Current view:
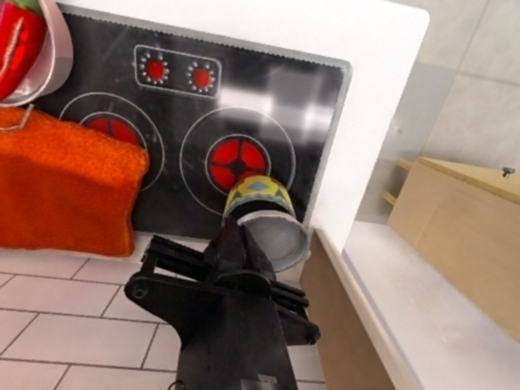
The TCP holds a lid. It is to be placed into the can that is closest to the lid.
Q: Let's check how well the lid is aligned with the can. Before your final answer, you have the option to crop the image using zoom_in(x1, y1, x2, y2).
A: zoom_in(190, 190, 360, 360)
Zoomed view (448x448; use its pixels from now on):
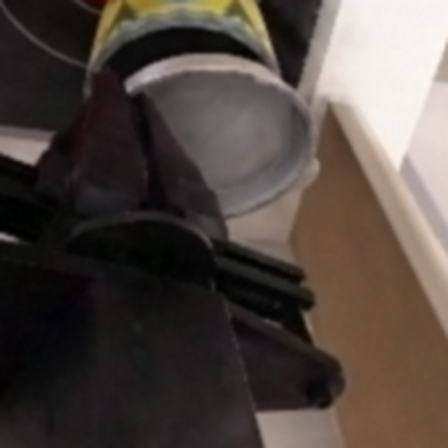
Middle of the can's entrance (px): (184, 114)
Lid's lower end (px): (200, 128)
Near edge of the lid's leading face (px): (197, 52)
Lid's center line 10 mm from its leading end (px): (203, 154)
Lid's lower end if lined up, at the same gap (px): (184, 127)
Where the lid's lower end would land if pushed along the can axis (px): (199, 115)

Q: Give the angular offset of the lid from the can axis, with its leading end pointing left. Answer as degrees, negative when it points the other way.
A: 1

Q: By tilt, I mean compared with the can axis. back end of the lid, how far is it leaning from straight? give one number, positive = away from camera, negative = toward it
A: +13°

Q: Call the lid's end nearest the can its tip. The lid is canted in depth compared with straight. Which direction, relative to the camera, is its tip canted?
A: Toward the camera
